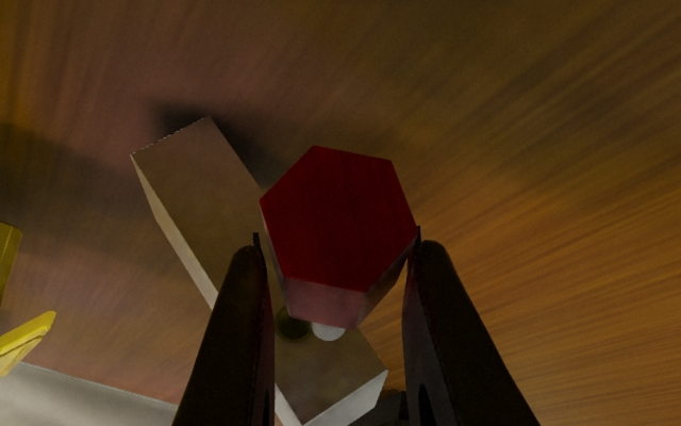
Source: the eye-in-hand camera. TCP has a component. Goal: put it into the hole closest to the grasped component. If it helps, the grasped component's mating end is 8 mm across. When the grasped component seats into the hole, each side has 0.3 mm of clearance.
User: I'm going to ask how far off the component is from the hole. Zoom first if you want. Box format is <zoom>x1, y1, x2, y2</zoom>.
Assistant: <zoom>240, 196, 470, 426</zoom>
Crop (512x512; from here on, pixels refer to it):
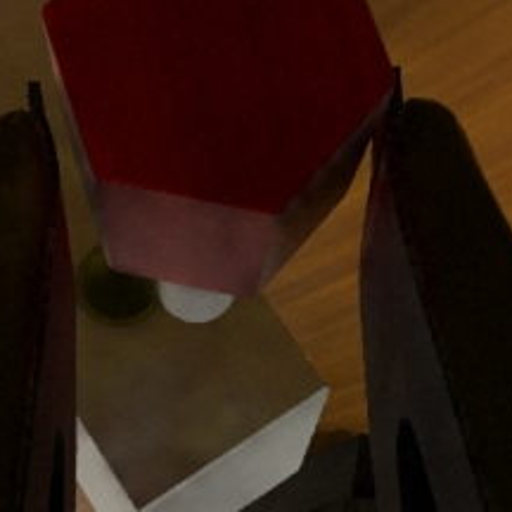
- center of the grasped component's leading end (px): [196, 285]
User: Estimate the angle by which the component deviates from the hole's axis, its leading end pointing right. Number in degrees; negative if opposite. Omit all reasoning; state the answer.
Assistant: 0.7
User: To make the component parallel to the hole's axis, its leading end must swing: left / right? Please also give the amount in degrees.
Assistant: left, 0.7°
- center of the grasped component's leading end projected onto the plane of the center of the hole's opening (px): [190, 347]
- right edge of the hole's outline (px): [157, 283]
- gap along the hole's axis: 21.9 mm
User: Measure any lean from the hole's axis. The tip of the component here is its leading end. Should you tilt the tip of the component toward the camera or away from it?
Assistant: toward
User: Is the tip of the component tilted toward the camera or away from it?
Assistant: away
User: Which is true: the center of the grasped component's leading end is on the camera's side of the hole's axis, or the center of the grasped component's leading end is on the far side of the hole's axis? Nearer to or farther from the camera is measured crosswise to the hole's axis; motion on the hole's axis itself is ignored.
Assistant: camera's side
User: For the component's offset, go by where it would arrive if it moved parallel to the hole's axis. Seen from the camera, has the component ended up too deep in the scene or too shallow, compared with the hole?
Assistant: Too shallow
